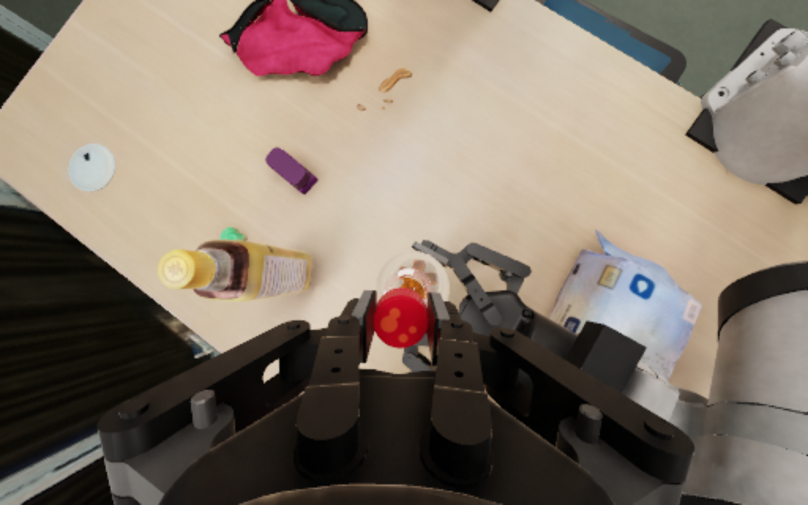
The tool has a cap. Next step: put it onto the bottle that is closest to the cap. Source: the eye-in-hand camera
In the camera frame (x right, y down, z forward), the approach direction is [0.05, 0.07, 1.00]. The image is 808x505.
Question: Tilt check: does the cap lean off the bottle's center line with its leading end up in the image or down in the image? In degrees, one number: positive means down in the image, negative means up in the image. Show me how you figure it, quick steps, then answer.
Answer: Leading end at [401, 312]
10 mm back along its center line: [401, 319]
If it were straight, that would be at [400, 315]
The difference has a component of 3.9 px down in the image
At about 1.89 px/mm, that's 3.9 / 1.89 = 2.1 mm
Its back end leans asin(2.1 / 10) = 12° that way, so its leading end points up in the image
Final answer: -12
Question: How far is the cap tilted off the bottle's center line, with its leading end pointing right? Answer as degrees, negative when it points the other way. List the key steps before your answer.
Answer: Leading end at [401, 312]
10 mm back along its center line: [401, 319]
If it were straight, that would be at [400, 315]
The difference has a component of 1.0 px right
At about 1.86 px/mm, that's 1.0 / 1.86 = 0.5 mm
Its back end leans asin(0.5 / 10) = 3° that way, so its leading end points left
Final answer: -3
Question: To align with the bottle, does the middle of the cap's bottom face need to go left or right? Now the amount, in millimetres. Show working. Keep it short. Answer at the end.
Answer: Leading end at [401, 312], bottle at [407, 295]
Gap along the axis ≈ 8.8 mm
Pushed straight on, it lands at [402, 310]
Its miss has a component of 5.1 px left
Scale that way ≈ 1.66 px/mm
Offset = 5.1 / 1.66 = 3.1 mm
Final answer: right, 3.1 mm
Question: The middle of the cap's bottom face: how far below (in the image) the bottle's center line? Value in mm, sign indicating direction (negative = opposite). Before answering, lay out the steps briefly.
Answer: Leading end at [401, 312], bottle at [407, 295]
Gap along the axis ≈ 8.8 mm
Pushed straight on, it lands at [402, 310]
Its miss has a component of 14.8 px down in the image
Scale that way ≈ 1.68 px/mm
Offset = 14.8 / 1.68 = 8.8 mm
Final answer: 8.8
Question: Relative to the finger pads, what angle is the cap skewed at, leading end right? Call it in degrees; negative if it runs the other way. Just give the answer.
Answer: -1
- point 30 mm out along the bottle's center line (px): [404, 300]
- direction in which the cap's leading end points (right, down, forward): [-0.01, -0.14, 0.99]
